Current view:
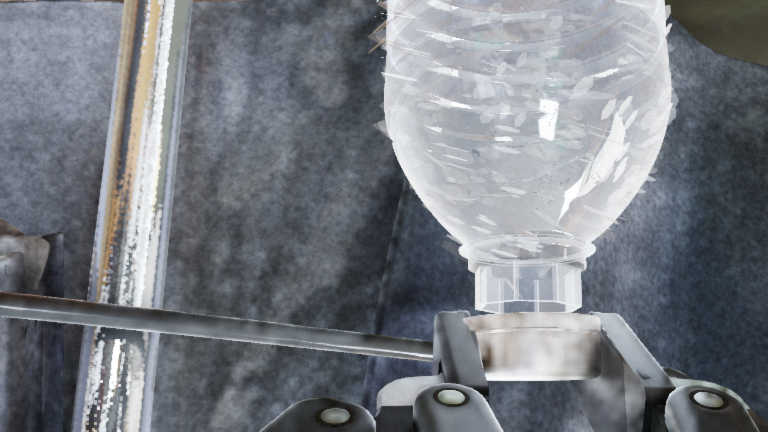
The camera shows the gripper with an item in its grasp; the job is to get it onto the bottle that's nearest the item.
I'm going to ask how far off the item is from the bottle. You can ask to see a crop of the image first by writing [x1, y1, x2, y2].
[430, 202, 660, 432]
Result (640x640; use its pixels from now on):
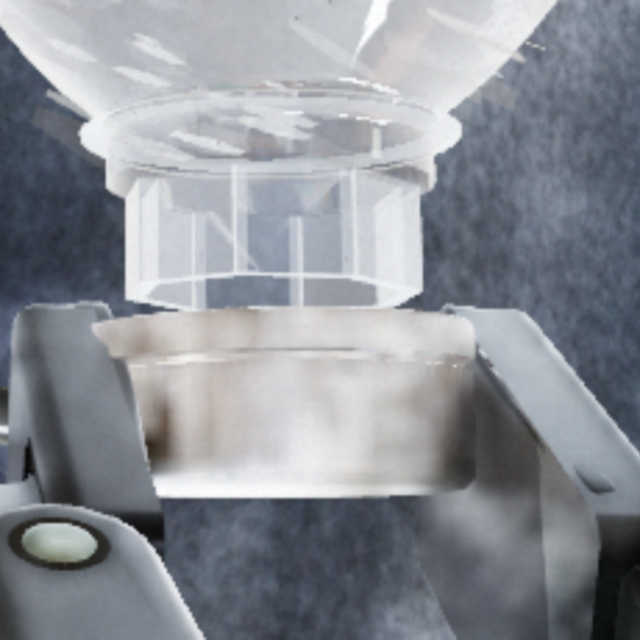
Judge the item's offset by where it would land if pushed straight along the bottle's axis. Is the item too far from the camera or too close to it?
Too close to the camera, by 7.0 mm.
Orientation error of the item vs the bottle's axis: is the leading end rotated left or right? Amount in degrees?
Left, 1°
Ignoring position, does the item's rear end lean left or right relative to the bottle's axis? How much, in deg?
Right, 1°
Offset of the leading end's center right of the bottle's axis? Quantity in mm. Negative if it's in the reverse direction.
+0.3
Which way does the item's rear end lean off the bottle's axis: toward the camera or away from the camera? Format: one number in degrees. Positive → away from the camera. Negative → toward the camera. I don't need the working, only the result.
+2
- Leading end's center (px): (275, 328)
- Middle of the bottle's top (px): (271, 294)
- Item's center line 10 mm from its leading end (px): (281, 465)
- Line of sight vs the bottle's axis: 82°
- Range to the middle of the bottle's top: 17.3 cm
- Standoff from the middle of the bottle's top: 3.5 mm
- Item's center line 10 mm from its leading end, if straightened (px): (278, 464)
